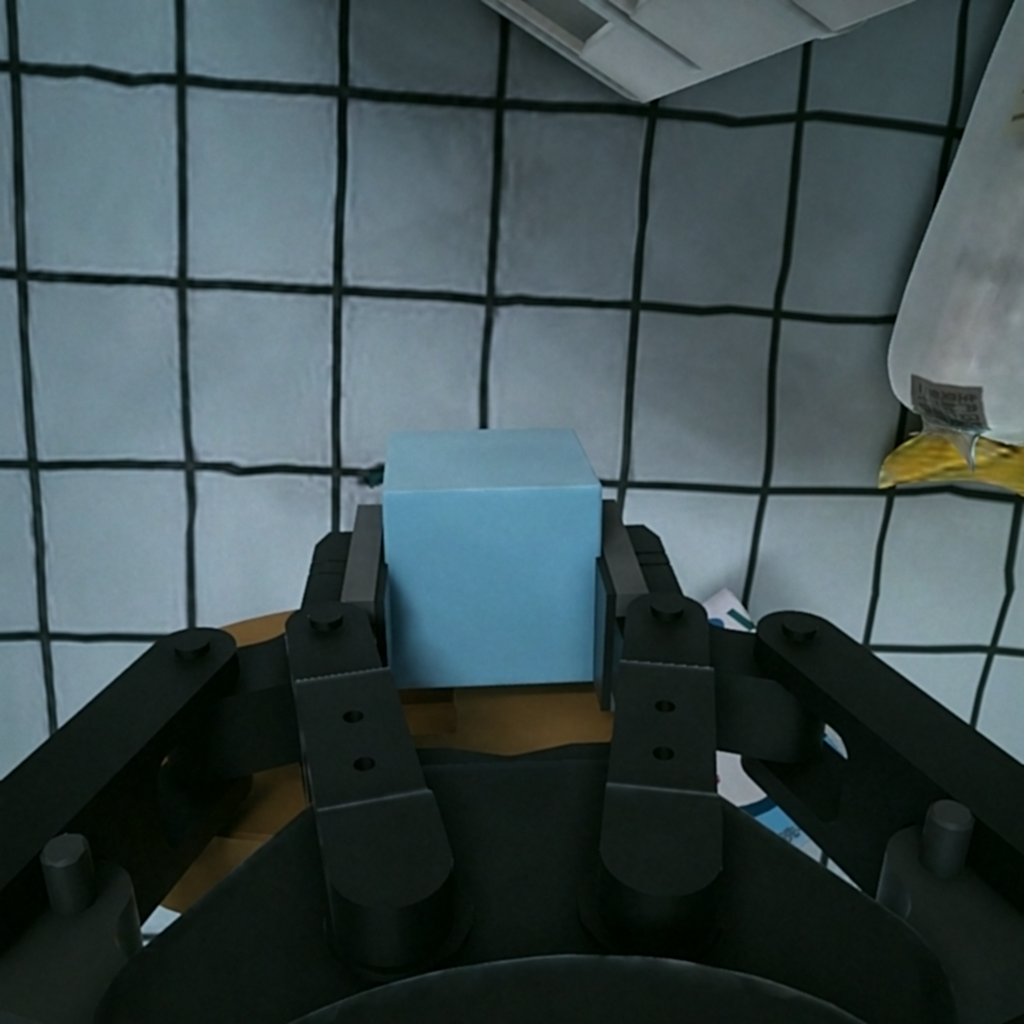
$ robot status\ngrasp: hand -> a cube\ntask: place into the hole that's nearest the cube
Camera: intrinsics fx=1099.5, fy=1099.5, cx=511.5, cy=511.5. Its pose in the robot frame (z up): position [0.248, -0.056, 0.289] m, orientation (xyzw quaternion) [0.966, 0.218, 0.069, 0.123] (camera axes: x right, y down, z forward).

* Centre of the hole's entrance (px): [357, 691]
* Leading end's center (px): [489, 639]
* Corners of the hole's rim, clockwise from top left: [272, 657], [452, 648], [458, 732], [243, 743]
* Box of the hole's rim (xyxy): [243, 648, 458, 743]
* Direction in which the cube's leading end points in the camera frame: [0.00, 0.94, 0.34]
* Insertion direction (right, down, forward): [0.02, 0.96, 0.27]
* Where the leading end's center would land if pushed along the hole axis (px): [490, 688]
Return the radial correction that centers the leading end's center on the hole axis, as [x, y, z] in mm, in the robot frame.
[-22.0, -11.2, -1.3]
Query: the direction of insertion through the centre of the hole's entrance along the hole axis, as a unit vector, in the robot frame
[0.45, -0.89, 0.00]
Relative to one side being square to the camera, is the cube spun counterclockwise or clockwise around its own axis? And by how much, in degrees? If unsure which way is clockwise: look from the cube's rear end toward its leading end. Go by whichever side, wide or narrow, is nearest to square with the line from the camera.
Counterclockwise, 3°
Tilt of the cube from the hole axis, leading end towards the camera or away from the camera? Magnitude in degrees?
Away, 4°
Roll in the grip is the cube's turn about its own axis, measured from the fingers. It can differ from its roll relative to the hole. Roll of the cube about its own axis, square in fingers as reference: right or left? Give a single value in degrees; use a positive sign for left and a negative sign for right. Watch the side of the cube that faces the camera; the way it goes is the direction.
-1
